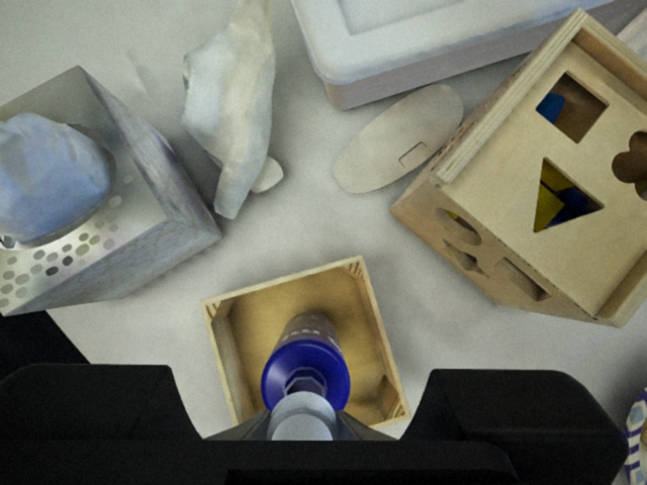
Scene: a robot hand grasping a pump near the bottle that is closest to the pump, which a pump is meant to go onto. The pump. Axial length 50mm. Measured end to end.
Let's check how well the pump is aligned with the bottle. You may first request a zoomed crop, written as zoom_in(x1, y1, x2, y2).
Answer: zoom_in(220, 305, 400, 485)
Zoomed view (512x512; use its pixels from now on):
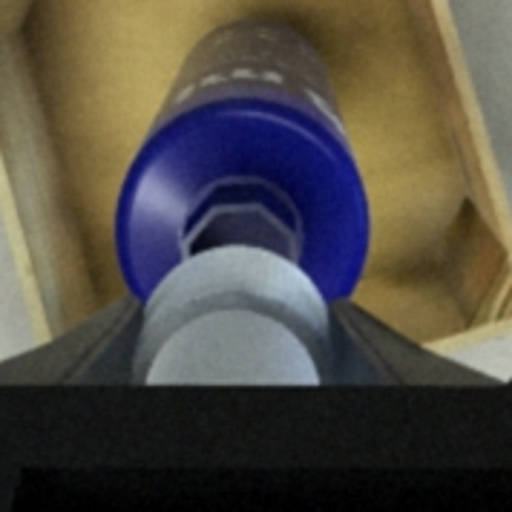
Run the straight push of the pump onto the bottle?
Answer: No. Shift the pump 2 mm farther from the camera. Then slide it straight on.
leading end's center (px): (235, 346)
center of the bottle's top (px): (239, 263)
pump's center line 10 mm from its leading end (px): (233, 377)
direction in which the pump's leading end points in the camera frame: [-0.03, 0.08, 1.00]
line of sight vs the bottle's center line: 18°
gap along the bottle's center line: 41 mm
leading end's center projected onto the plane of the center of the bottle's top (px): (241, 251)
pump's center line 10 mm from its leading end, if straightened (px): (233, 378)
